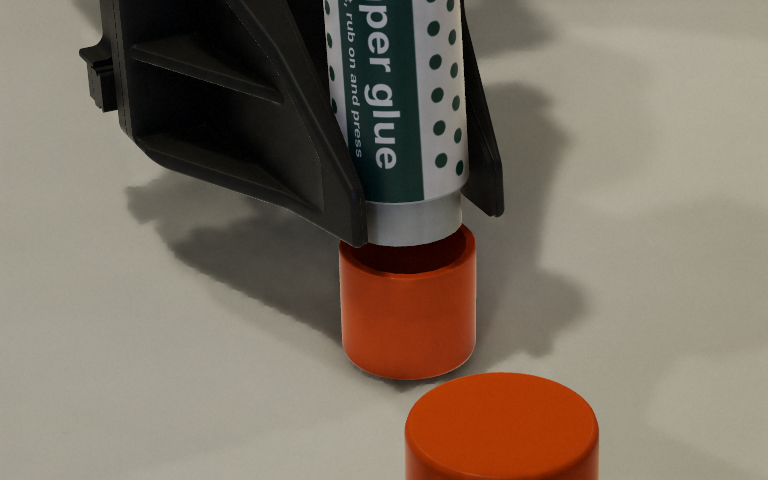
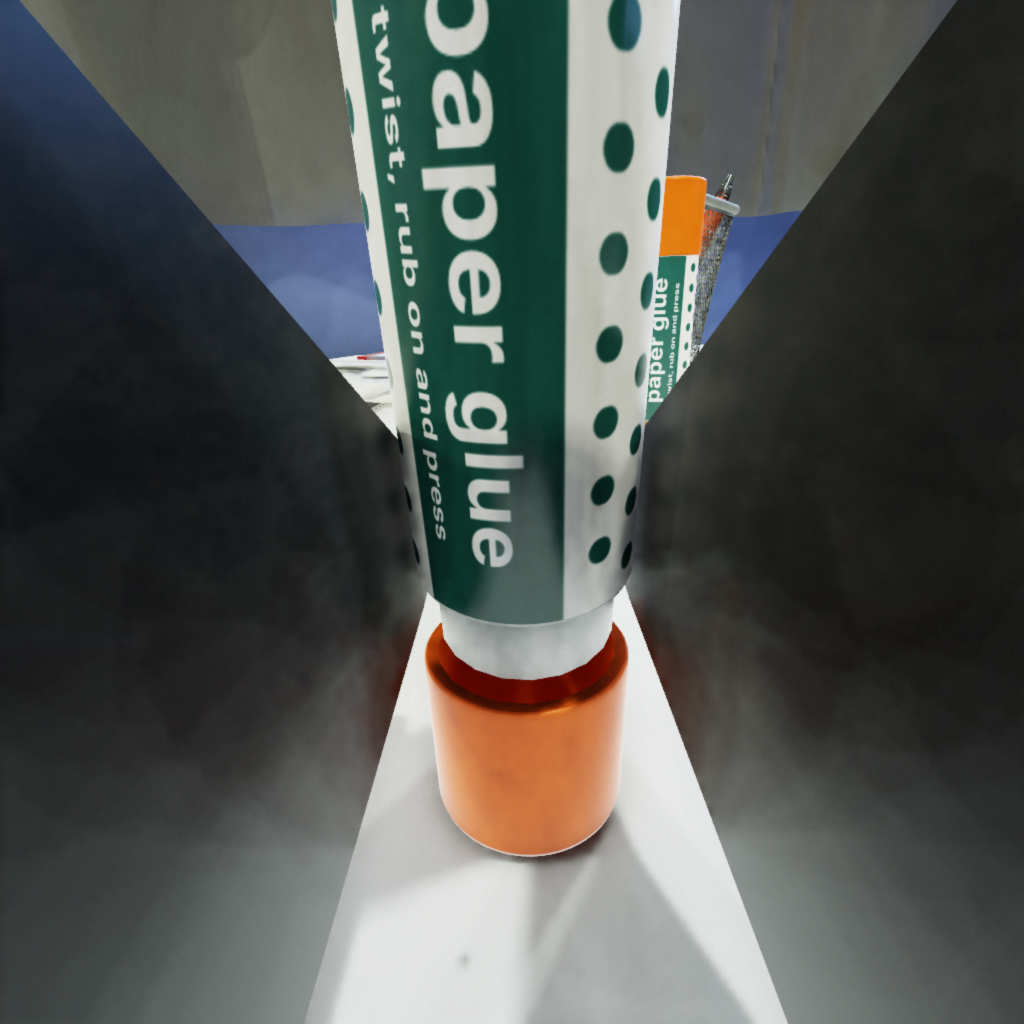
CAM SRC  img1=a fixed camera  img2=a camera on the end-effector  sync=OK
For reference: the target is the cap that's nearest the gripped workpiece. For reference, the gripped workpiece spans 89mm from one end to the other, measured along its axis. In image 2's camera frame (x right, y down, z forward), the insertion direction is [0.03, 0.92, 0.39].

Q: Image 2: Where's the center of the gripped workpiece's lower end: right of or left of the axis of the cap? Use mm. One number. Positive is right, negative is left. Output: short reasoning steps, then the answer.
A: Leading end at (526, 615), cap at (525, 642)
Gap along the axis ≈ 4.6 mm
Pushed straight in, it lands at (527, 643)
Its miss has a component of 1.2 px right
Scale that way ≈ 7.05 px/mm
Offset = 1.2 / 7.05 = 0.2 mm
So: 0.2
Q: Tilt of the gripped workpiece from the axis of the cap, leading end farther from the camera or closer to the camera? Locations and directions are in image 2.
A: Farther
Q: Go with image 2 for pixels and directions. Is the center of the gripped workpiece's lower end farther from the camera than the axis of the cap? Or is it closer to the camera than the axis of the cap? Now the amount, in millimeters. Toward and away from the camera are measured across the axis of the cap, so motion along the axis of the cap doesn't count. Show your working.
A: Image 2: leading end at (526, 615), cap at (525, 642)
Image 1: leading end at (405, 223), cap at (407, 243)
Let g be the gap along the axis, d the offset away from image 2's camera, and s the offset to the right in image 2
s ≈ 0.2 mm
In image 2 it looks 3.6 mm out along the axis: 0.81 g + 0.58 d = 3.6
In image 1 it looks 4.1 mm out along the axis: 0.86 g - 0.48 d - 0.19 s = 4.1
Solving: g = 4.7 mm, d = -0.3 mm
So: Closer, 0.3 mm
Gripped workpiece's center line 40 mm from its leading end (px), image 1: (394, 42)
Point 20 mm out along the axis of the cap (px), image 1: (405, 159)
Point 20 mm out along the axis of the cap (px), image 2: (522, 512)
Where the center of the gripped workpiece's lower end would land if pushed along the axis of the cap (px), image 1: (406, 242)
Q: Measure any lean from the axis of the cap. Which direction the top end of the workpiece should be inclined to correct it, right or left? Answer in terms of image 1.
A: It should be inclined to the right.
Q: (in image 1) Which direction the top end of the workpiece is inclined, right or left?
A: It is inclined to the left.
